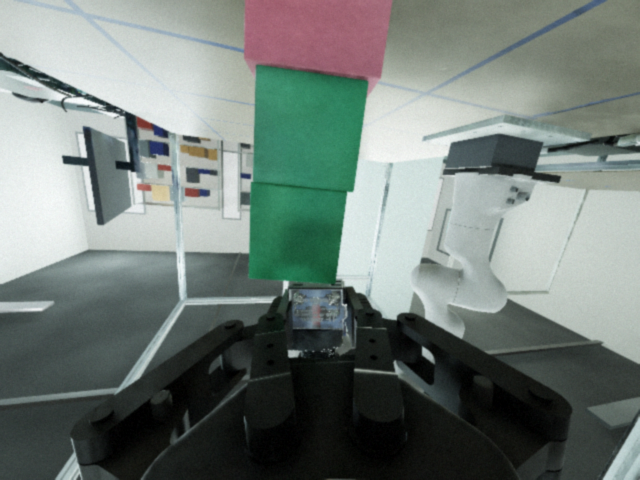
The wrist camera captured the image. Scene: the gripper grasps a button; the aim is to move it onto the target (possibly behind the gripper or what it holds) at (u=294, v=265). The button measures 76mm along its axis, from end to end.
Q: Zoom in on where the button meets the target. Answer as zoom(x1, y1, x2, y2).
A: zoom(220, 170, 510, 460)
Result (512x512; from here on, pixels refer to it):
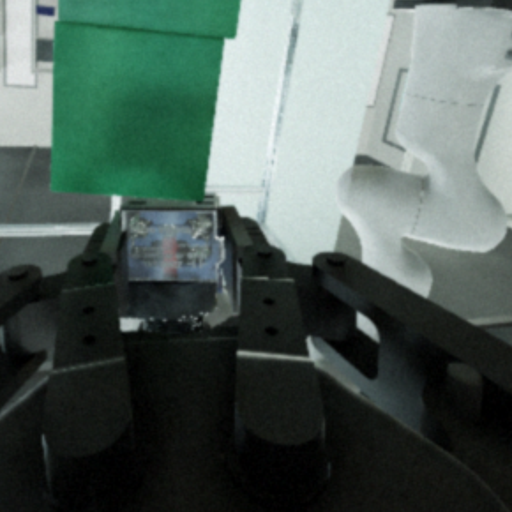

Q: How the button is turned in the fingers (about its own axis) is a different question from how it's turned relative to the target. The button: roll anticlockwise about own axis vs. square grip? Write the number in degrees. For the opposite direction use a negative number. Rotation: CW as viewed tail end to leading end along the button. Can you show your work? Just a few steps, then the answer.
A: Across its leading end, its midline runs from [125, 199] to [221, 199]
Square in the fingers, that would run from [124, 201] to [220, 198]
So it's rolled about 7° anticlockwise
Answer: 7

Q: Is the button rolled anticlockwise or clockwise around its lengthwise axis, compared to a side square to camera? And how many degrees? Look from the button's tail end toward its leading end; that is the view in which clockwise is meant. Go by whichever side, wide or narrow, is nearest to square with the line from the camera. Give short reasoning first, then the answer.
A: Across its leading end, its midline runs from [125, 199] to [221, 199]
Square to the camera, that would run from [124, 201] to [220, 198]
So it's rolled about 7° anticlockwise
Answer: Anticlockwise, 7°

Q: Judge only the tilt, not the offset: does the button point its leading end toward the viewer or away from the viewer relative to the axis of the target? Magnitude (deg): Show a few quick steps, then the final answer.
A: Leading end at [172, 199]
30 mm back along its center line: [174, 281]
If it were straight, that would be at [165, 271]
The difference has a component of 12.1 px toward the viewer
At about 1.68 px/mm, that's 12.1 / 1.68 = 7.2 mm
Its tail end leans asin(7.2 / 30) = 14° that way, so its leading end points away from the viewer
Answer: Away, 14°

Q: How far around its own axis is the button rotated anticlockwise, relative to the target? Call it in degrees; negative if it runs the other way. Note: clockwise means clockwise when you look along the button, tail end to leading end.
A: 10

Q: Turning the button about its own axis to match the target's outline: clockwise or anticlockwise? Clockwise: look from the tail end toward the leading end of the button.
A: Clockwise

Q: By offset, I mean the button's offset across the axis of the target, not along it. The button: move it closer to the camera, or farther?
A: Farther

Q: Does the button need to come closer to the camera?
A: No.

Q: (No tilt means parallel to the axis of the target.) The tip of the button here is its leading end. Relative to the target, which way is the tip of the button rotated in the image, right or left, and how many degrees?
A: Left, 7 degrees

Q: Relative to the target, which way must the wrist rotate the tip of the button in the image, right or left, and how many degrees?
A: Right, 7 degrees
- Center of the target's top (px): [132, 168]
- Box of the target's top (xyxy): [48, 143, 204, 202]
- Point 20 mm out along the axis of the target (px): [128, 217]
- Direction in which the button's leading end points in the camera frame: [-0.02, -1.00, -0.01]
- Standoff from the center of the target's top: 9.2 mm
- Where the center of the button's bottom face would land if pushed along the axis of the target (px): [175, 176]
